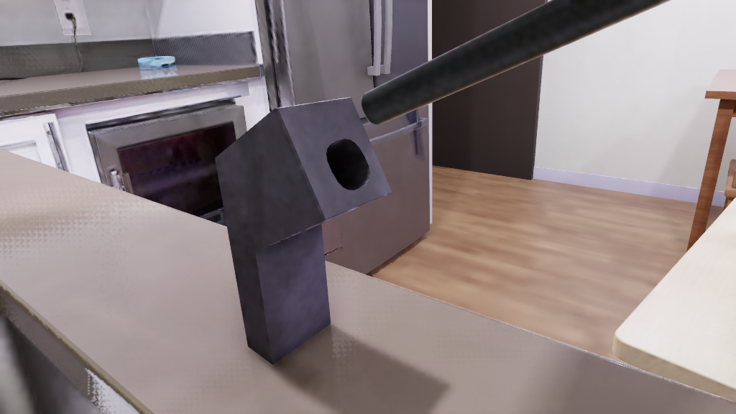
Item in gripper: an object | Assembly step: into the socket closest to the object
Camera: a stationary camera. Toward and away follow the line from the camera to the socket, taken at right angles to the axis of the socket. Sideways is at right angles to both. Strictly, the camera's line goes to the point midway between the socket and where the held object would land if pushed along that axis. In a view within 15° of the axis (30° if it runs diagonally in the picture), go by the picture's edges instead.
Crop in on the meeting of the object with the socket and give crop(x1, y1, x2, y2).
crop(220, 0, 470, 250)
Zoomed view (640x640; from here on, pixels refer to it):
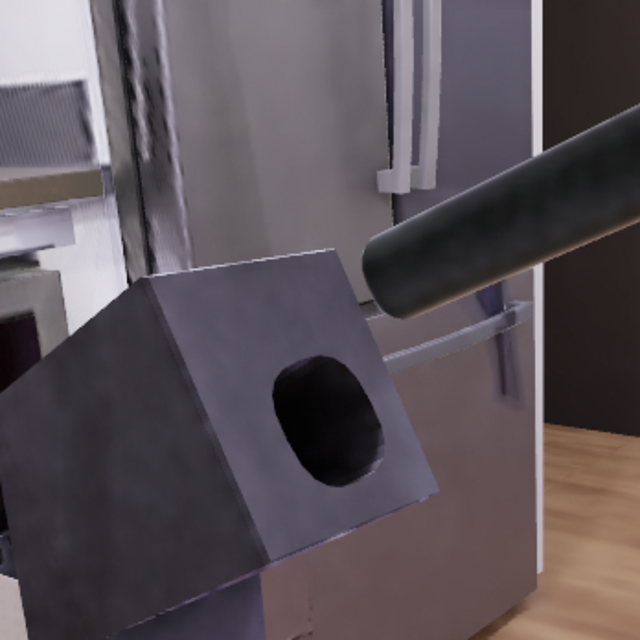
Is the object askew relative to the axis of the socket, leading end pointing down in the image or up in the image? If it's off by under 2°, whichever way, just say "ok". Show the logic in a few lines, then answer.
Leading end at (385, 281)
20 mm back along its center line: (575, 193)
If it were straight, that would be at (560, 167)
The difference has a component of 29.9 px down in the image
At about 13.2 px/mm, that's 29.9 / 13.2 = 2.3 mm
Its tail end leans asin(2.3 / 20) = 7° that way, so its leading end points up in the image
=> Up
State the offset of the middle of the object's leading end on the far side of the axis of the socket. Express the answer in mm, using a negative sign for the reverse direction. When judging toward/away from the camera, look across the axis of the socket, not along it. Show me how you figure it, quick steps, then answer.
Leading end at (385, 281), socket at (330, 420)
Gap along the axis ≈ 14.6 mm
Pushed straight in, it lands at (284, 346)
Its miss has a component of 1.6 px closer to the camera
Scale that way ≈ 7.04 px/mm
Offset = 1.6 / 7.04 = 0.2 mm
=> -0.2
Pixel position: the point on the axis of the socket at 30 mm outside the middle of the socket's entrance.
(568, 288)
